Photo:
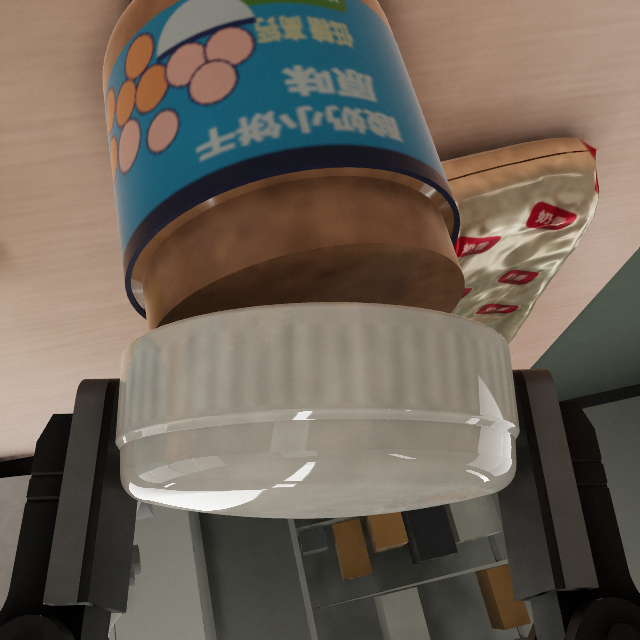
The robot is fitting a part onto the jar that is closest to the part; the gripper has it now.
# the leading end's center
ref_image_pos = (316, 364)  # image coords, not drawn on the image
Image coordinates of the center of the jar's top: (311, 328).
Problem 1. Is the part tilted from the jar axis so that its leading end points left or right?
Right
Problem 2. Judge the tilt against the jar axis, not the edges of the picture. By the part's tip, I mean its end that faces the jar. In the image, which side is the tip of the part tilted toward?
Right
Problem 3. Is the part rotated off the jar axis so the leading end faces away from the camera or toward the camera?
Toward
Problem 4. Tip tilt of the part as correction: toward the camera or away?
As correction, the tip should be tilted 5° away from the camera.
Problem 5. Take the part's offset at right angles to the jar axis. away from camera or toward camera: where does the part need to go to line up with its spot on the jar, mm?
away from camera, 3 mm
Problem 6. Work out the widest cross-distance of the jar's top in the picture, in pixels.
322 px
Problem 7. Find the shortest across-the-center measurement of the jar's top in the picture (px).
127 px
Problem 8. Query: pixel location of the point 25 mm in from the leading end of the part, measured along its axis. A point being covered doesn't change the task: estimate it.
(319, 502)
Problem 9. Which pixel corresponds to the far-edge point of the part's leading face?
(327, 400)
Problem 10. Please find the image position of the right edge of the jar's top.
(464, 292)
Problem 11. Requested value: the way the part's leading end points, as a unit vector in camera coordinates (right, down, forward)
[-0.03, -0.95, 0.31]
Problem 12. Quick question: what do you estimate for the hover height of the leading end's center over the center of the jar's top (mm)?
8 mm
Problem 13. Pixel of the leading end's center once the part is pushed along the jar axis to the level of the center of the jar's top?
(306, 324)
